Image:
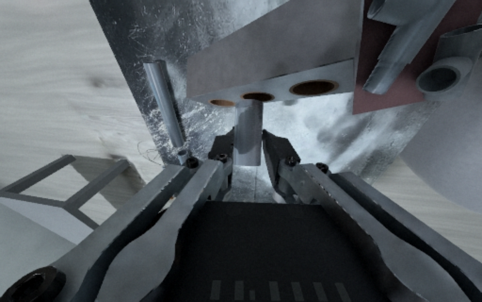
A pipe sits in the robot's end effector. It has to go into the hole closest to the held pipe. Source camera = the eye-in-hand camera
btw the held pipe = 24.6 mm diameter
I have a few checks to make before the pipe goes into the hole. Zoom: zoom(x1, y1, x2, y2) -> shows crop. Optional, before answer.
zoom(170, 40, 320, 190)
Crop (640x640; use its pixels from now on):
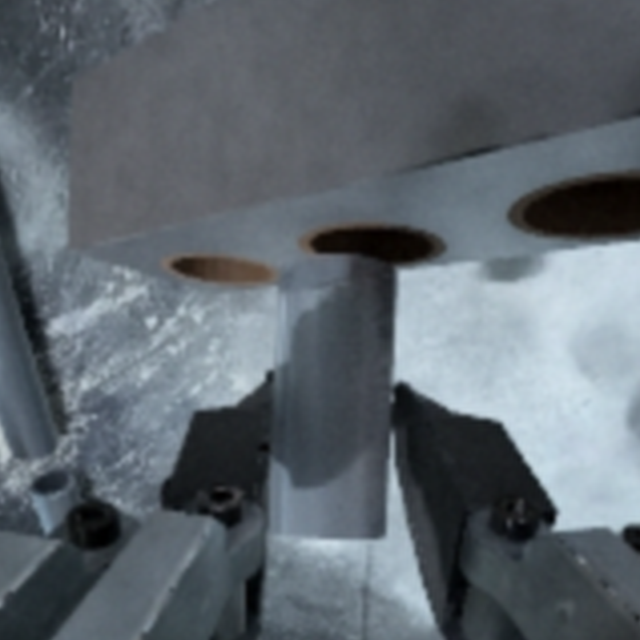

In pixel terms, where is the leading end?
(337, 275)

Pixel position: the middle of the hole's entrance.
(371, 247)

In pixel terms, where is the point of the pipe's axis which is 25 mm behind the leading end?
(332, 396)

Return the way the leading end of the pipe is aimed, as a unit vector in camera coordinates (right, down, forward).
[0.04, -1.00, 0.00]

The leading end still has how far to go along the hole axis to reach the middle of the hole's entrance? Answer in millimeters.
9 mm

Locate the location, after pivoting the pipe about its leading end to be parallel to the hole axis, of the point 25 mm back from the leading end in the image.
(329, 397)

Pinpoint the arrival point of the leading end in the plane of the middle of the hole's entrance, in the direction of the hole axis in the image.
(340, 231)

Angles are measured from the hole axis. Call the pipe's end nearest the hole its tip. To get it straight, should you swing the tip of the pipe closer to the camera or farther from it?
closer

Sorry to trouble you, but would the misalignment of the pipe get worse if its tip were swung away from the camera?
Yes

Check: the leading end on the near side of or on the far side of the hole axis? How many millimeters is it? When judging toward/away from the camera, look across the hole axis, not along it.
Hard to tell from this view: somewhere between 17 mm to the near side and 4 mm to the near side. I'd look again from closer, or from another side.

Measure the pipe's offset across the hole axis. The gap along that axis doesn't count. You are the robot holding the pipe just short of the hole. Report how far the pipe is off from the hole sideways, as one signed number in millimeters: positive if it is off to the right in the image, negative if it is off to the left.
-7 mm

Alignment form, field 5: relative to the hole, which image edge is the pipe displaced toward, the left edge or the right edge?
Left edge
